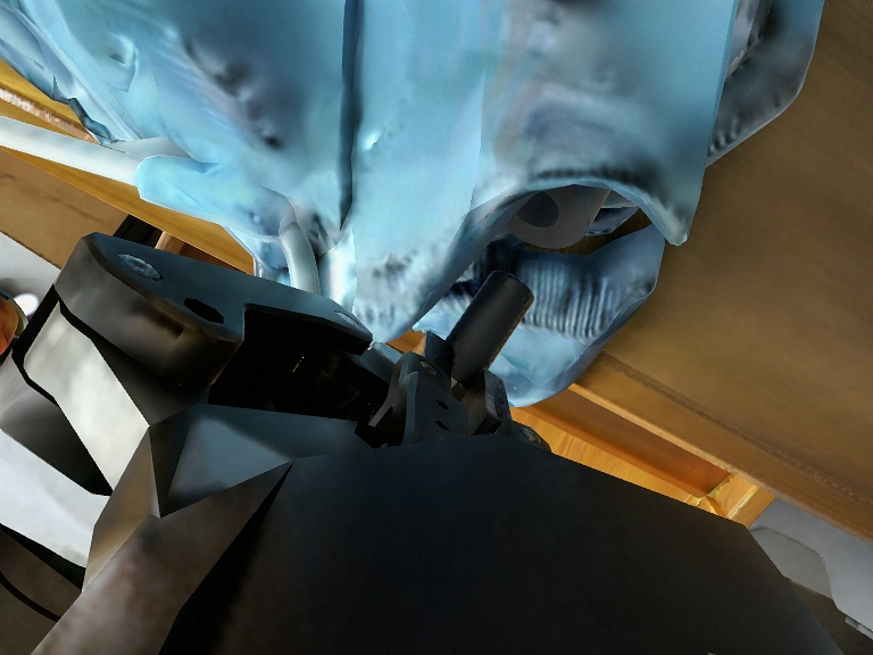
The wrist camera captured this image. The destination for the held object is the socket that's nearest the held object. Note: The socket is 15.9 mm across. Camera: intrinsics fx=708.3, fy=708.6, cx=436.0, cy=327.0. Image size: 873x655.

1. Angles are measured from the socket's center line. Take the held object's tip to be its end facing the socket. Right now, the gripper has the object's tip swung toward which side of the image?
Right
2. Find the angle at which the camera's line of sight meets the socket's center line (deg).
50
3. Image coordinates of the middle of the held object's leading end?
(514, 284)
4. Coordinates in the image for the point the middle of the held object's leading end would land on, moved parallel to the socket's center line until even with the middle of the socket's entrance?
(557, 214)
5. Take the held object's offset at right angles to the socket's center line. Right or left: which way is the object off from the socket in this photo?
It's off to the right.
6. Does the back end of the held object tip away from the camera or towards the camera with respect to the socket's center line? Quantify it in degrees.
15° away
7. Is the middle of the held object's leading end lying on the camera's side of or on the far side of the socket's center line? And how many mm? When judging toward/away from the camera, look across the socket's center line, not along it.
3 mm to the camera's side
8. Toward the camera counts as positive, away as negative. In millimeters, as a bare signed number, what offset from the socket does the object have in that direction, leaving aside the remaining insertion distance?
3
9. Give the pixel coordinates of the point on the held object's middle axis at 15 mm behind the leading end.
(483, 329)
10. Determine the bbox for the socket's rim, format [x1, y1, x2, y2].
[509, 185, 559, 227]
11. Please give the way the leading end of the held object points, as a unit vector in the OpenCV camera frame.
[0.56, -0.80, 0.21]
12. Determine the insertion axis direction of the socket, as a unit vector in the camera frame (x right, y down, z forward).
[0.49, -0.74, 0.46]
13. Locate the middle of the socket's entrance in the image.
(533, 207)
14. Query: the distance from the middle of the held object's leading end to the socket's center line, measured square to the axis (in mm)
7
